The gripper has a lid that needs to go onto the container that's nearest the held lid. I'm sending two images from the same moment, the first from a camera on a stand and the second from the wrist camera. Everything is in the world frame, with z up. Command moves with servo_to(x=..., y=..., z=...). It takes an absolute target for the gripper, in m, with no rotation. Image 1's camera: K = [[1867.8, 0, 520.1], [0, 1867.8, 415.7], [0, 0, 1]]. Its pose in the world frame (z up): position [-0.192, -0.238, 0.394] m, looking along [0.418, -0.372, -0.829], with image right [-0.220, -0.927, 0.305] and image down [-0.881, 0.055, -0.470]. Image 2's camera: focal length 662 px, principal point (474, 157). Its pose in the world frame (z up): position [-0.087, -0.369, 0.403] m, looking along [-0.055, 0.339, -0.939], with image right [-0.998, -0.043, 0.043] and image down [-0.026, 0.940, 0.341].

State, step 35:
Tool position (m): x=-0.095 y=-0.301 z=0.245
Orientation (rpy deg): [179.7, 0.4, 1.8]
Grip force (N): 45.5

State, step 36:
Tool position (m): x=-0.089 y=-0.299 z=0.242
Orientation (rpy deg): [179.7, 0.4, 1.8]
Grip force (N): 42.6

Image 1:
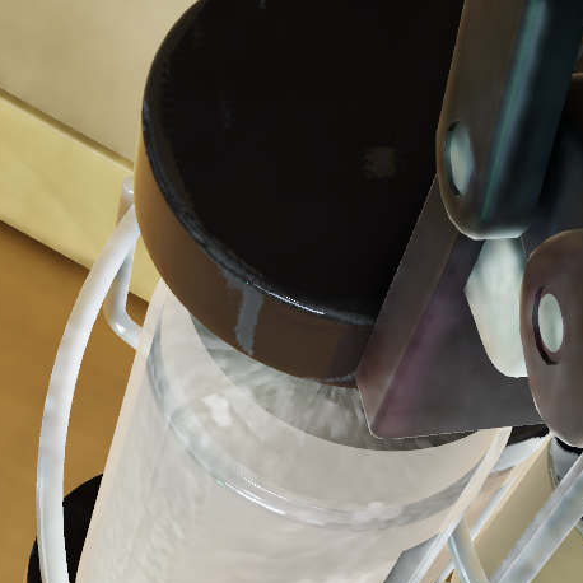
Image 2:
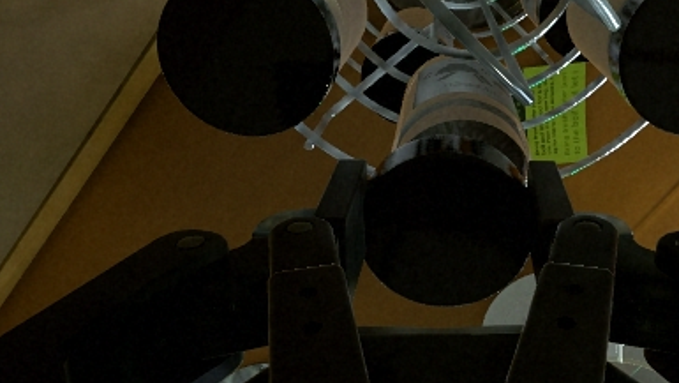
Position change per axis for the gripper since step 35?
x=0.006 y=0.002 z=-0.003
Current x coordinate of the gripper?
-0.089
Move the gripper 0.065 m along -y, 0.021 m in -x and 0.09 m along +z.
servo_to(x=-0.110, y=-0.364, z=0.332)
